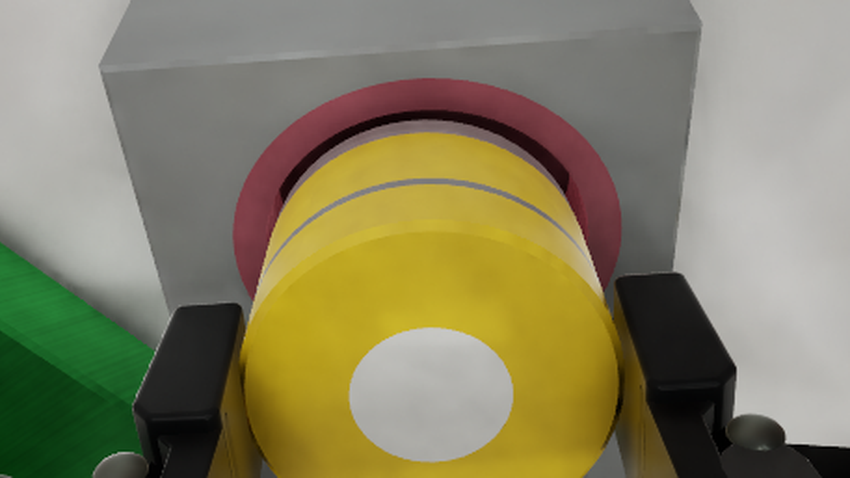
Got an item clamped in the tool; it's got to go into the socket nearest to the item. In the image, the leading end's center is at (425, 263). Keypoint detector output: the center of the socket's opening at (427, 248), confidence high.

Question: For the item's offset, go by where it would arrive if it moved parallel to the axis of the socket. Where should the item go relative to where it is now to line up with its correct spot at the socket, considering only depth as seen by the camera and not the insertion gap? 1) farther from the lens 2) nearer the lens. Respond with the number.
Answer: 1

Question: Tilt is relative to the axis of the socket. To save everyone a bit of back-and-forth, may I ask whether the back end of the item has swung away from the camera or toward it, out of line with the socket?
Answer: Toward

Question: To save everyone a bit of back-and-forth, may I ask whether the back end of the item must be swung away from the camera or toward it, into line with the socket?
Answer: Away

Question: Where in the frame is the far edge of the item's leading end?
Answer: (431, 389)

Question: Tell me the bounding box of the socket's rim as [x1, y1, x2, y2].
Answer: [266, 111, 588, 362]

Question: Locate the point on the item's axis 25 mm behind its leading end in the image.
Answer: (430, 385)

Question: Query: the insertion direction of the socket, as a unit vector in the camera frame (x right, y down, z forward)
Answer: [0.00, -0.60, 0.80]

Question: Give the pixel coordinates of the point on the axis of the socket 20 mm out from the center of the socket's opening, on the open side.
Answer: (432, 358)

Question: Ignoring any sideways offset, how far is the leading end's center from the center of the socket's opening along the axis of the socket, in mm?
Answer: 7.3 mm

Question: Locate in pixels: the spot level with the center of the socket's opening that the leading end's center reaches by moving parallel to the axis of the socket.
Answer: (423, 227)
